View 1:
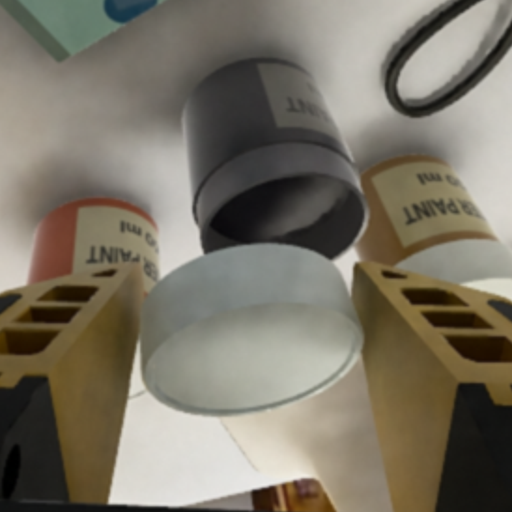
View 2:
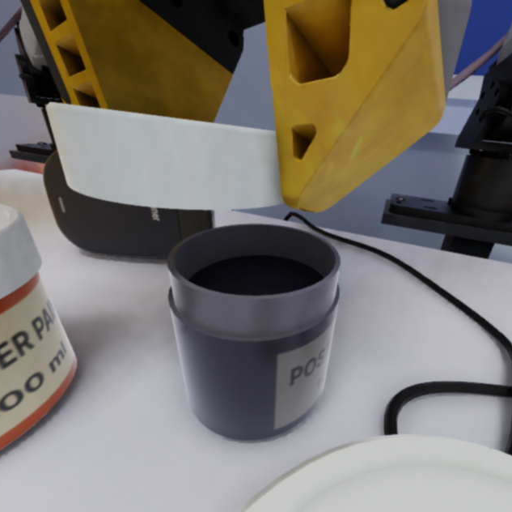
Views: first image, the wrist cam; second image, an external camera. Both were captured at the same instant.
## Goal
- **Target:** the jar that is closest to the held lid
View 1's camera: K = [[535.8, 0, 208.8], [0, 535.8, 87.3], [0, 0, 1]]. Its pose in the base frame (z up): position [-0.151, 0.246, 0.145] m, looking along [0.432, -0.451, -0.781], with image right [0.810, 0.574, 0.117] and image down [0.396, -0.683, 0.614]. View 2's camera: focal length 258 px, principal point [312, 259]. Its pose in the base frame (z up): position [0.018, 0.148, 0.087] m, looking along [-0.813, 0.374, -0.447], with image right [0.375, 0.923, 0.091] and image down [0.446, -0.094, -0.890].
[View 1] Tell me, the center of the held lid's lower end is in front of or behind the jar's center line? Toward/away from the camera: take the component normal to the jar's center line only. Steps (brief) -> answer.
View 1: leading end at [243, 308], jar at [285, 231]
View 2: leading end at [202, 184], jar at [259, 251]
Let g be the gap along the axis, d the offset away from view 1's camera, and s the offset to the right in view 1
s ≈ -15.6 mm
In view 1 it looks 16.1 mm out along the axis: 0.82 g + 0.57 d + 0.03 s = 16.1
In view 2 it looks 18.2 mm out along the axis: 0.9 g - 0.36 d - 0.23 s = 18.2
Solving: g = 17.7 mm, d = 3.6 mm
Answer: behind
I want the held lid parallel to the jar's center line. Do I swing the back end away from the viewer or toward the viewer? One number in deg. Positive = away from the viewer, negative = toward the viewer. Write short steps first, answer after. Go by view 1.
If it were straight, the held lid would be seen about 61° from end-on
It's seen about 59° from end-on
Its back end leans 61 - 59 = 2° toward the viewer, so its leading end points away from the viewer
Answer: 2
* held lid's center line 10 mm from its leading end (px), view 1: [250, 344]
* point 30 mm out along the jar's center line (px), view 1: [313, 334]
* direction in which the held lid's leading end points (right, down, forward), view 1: [-0.12, -0.59, 0.80]
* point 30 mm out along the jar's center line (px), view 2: [259, 140]
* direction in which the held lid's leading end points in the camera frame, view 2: [-0.11, 0.90, 0.42]
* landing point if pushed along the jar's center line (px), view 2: [208, 243]
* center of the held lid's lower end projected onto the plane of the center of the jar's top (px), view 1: [233, 250]
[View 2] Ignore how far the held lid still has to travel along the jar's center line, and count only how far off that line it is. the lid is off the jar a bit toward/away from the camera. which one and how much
away, 6.6 mm
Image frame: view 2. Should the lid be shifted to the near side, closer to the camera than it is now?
Yes
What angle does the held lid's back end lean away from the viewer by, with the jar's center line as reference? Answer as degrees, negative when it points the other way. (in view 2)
1
